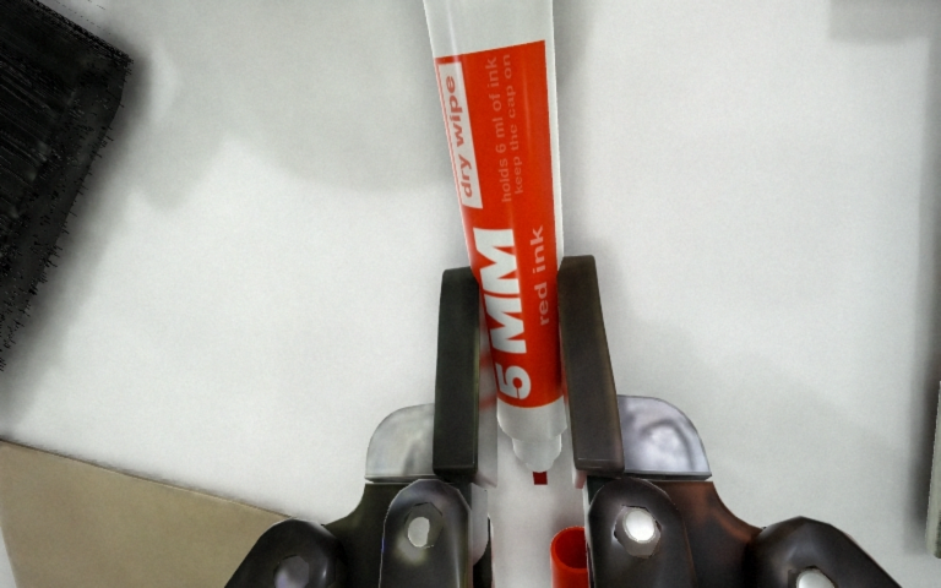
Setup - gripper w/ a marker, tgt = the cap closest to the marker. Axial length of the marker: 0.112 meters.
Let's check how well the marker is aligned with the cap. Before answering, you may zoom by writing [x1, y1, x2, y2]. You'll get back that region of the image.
[400, 298, 690, 588]
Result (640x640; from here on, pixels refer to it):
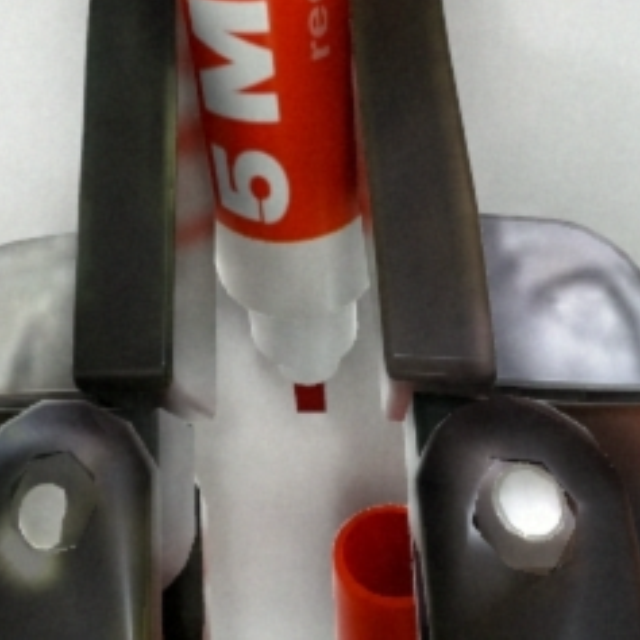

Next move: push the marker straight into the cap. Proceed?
Not yet. Tilt the marker's tail end 10° away from the camera, pivoting on its leading end. Move the marker 6.9 mm right and 2.3 mm away from the camera. Then slide it straight in.

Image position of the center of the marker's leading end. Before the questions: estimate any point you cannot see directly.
(311, 401)

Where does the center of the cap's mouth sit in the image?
(393, 552)

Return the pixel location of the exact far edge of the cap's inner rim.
(386, 511)

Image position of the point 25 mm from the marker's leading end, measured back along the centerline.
(292, 233)

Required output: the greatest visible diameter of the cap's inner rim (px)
102

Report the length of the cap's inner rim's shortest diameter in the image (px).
84

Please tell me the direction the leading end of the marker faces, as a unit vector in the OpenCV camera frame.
[0.15, 0.86, 0.48]

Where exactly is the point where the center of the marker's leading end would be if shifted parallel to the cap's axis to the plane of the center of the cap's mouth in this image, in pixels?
(338, 573)
